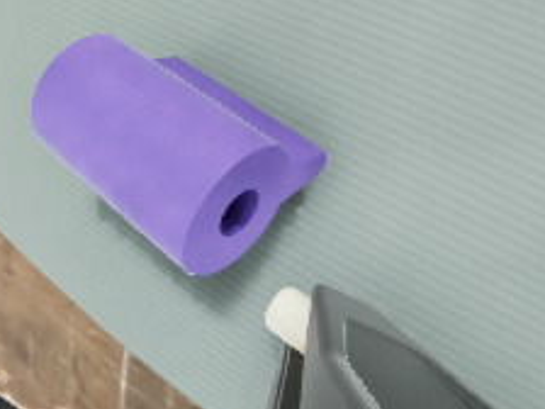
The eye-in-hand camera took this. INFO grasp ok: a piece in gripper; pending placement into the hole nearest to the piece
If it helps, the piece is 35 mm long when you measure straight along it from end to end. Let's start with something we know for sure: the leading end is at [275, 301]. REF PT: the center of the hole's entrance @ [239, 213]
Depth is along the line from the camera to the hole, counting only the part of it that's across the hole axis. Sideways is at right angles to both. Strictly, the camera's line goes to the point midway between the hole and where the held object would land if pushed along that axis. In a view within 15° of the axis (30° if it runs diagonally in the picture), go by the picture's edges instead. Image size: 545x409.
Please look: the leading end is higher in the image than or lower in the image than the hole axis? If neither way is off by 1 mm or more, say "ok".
lower
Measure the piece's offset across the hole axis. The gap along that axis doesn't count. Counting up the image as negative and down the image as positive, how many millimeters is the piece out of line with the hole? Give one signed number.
+8 mm
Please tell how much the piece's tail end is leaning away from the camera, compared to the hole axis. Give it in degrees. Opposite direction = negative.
0.8
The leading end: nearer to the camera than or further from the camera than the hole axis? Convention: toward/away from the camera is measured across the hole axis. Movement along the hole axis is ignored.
further
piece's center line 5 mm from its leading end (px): [298, 319]
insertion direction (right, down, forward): [-0.72, -0.49, 0.49]
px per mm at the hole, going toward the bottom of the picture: 5.9
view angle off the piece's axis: 72.7 degrees
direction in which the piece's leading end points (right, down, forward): [-0.73, -0.49, 0.47]
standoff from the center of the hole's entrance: 13 mm
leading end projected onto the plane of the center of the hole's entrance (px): [220, 258]
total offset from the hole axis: 10 mm
